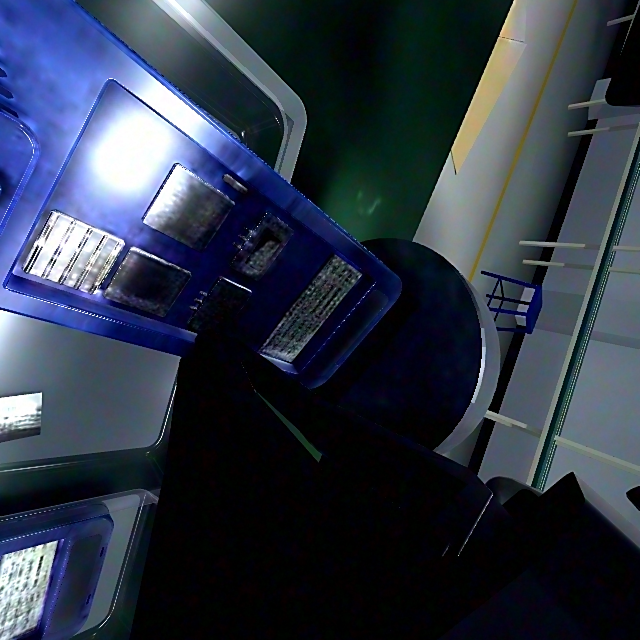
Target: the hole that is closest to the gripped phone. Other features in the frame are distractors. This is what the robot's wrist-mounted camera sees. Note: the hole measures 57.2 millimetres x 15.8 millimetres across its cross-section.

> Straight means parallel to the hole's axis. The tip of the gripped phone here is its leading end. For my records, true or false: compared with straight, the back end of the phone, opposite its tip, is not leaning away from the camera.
False
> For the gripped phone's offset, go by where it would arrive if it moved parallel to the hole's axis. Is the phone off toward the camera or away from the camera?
away from the camera
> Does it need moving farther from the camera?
No.
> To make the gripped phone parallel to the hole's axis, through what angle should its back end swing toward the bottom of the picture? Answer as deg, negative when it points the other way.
6
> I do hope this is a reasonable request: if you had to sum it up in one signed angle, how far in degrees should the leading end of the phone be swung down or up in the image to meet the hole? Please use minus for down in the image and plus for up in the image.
+6°
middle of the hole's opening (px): (359, 347)
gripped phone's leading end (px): (353, 332)
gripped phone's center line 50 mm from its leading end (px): (252, 281)
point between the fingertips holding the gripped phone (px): (208, 347)
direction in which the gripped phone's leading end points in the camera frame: [0.65, 0.32, 0.69]
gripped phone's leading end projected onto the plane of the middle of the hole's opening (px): (357, 333)
